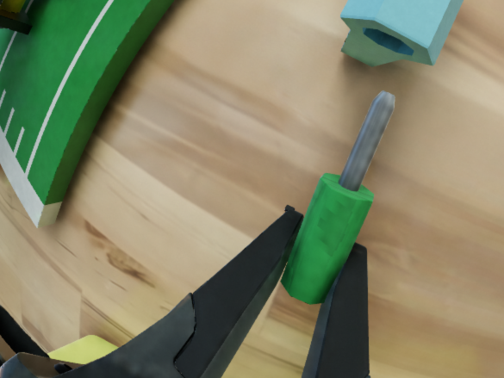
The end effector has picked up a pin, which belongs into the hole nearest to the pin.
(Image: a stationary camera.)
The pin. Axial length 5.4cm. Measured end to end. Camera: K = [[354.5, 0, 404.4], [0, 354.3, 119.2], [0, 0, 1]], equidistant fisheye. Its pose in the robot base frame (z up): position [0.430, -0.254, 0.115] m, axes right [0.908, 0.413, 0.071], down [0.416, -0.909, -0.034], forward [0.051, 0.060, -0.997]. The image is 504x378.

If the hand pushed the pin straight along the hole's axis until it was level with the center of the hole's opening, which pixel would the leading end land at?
(411, 43)
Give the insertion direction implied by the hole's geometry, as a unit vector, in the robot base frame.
[0.00, 1.00, 0.00]
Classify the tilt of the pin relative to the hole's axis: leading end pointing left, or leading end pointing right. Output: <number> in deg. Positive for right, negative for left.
-1.2
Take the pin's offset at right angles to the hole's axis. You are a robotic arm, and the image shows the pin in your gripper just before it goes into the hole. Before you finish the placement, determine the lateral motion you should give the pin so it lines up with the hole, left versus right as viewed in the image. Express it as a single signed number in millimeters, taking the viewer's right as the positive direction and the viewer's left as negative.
-5.3 mm
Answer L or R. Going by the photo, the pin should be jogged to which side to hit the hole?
L
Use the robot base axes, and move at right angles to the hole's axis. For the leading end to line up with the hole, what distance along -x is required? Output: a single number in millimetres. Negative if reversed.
5.7
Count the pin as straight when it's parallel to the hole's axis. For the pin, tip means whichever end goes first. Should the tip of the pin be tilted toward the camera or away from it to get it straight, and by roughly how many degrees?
Away from the camera, 7.0°
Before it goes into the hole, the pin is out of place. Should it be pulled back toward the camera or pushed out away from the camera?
Pushed out
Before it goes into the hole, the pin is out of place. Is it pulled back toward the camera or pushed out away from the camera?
Pulled back
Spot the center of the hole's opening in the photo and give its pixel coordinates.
(387, 41)
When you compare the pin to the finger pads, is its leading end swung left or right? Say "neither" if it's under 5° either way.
neither
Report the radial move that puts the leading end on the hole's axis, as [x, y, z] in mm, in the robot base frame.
[-5.7, 0.0, -7.7]
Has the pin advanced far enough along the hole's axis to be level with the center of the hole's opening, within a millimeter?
No
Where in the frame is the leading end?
(388, 92)
